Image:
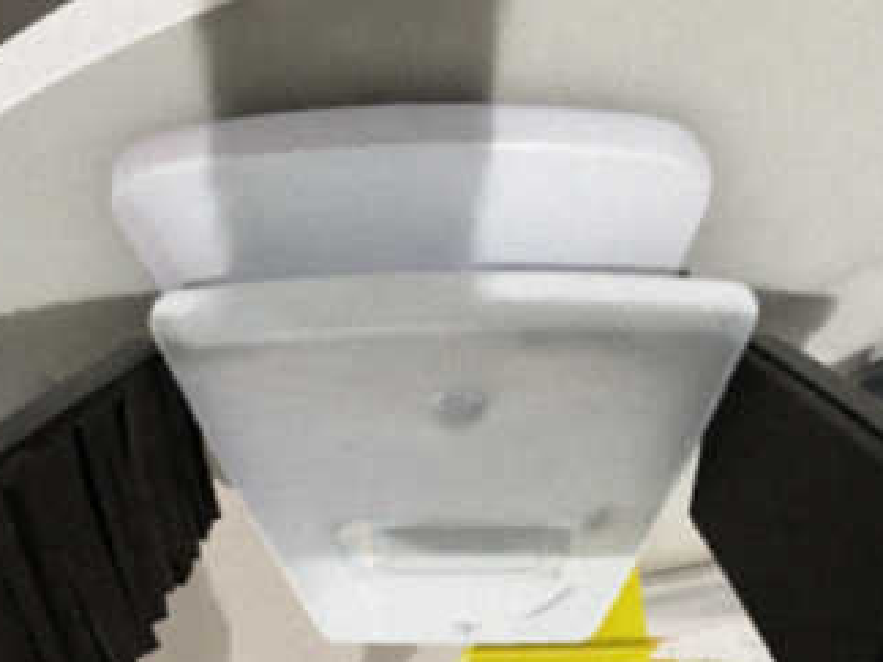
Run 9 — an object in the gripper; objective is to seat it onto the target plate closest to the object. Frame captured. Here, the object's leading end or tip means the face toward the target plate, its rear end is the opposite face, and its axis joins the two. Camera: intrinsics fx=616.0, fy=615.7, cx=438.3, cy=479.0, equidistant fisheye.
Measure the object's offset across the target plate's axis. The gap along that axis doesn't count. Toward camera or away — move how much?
10.2 mm toward the camera.
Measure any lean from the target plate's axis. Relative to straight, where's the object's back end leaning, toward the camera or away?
It's leaning toward the camera.
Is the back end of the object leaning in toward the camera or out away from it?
toward
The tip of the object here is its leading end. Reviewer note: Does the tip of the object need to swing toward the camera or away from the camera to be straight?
The tip needs to swing 13° toward the camera.
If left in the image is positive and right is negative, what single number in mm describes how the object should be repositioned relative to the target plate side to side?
+6.1 mm
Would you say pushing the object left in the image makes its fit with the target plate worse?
No
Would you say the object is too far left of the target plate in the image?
No
